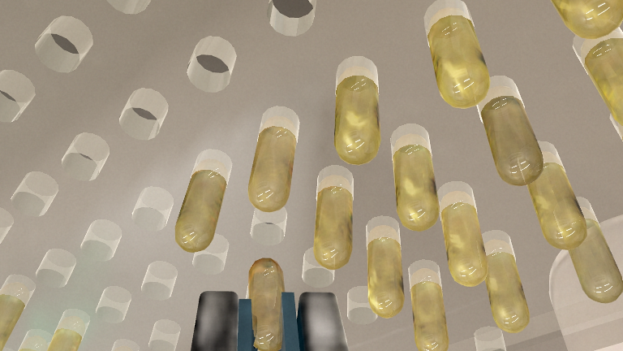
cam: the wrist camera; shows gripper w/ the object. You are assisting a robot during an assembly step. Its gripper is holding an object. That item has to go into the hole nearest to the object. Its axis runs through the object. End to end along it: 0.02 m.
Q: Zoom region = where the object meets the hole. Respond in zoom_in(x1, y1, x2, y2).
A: zoom_in(100, 121, 330, 351)
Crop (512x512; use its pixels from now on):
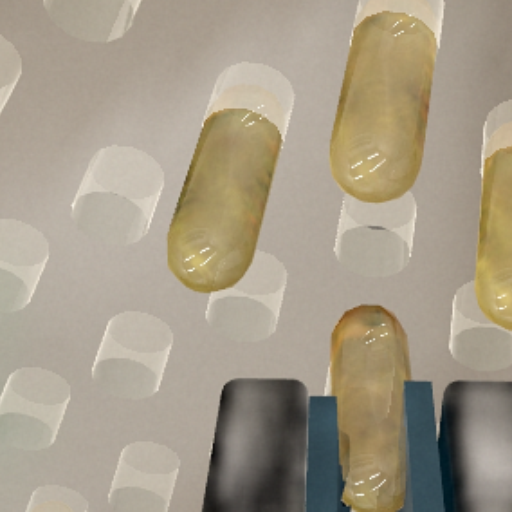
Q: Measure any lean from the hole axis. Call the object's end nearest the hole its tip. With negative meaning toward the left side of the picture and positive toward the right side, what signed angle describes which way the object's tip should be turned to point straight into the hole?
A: +8°
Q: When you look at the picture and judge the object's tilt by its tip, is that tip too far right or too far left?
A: The tip is too far left.
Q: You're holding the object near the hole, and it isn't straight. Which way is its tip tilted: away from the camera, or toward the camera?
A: away
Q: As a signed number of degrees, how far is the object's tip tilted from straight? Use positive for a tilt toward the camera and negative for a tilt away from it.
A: -12°
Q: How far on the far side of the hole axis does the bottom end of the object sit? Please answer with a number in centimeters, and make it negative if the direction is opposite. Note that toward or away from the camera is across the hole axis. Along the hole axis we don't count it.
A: 0.2
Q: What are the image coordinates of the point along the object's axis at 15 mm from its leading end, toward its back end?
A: [375, 456]
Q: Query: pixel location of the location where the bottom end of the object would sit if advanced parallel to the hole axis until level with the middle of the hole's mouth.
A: [374, 268]
